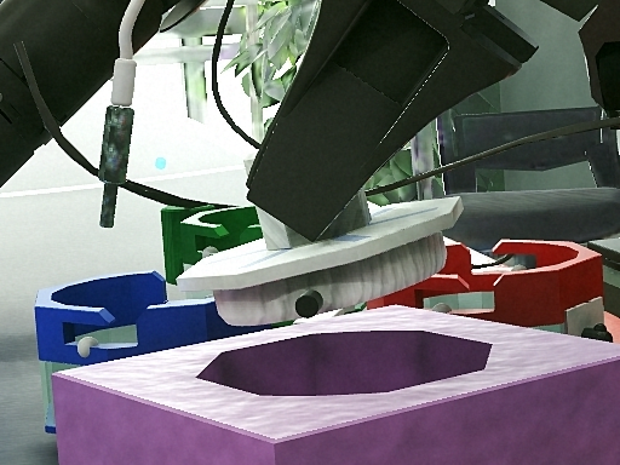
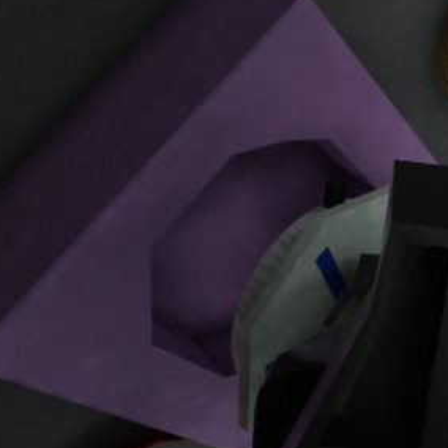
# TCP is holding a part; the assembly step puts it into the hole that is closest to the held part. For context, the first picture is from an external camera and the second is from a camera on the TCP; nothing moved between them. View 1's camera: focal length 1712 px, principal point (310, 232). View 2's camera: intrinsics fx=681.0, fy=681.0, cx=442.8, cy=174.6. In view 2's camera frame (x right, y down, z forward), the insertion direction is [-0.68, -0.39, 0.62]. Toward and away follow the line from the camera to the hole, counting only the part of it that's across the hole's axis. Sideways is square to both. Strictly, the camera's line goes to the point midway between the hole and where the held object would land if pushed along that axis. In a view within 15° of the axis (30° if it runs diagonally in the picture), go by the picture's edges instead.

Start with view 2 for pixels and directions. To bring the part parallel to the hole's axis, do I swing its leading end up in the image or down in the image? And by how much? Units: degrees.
Up, 9°
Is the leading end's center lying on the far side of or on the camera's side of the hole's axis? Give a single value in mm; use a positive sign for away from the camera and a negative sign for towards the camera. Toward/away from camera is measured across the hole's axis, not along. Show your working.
View 2: leading end at (314, 295), hole at (276, 260)
View 1: leading end at (335, 292), hole at (346, 360)
Let g be the gap along the axis, d the offset away from view 2's camera, and s the offset downward in view 2
s ≈ 0.1 mm
In view 2 it looks 15.6 mm out along the axis: 0.7 g + 0.71 d = 15.6
In view 1 it looks 18.7 mm out along the axis: 0.98 g + 0.18 d + 0.11 s = 18.7
Solving: g = 18.4 mm, d = 3.9 mm
Final answer: 3.9
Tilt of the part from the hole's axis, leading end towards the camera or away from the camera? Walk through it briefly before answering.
If it were straight, the part would be seen about 49° from end-on
It's seen about 56° from end-on
Its tail end leans 56 - 49 = 7° away from the camera, so its leading end points towards the camera
Final answer: Towards
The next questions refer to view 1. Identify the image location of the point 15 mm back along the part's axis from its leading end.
(321, 239)
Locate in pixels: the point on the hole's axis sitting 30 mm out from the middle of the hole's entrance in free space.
(339, 252)
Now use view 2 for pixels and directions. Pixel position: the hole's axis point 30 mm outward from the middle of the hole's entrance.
(331, 310)
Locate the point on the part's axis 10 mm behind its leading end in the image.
(339, 310)
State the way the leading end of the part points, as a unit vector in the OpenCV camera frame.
[-0.80, -0.34, 0.49]
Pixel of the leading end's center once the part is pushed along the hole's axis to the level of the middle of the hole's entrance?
(282, 266)
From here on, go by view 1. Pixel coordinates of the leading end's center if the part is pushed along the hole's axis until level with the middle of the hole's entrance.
(339, 358)
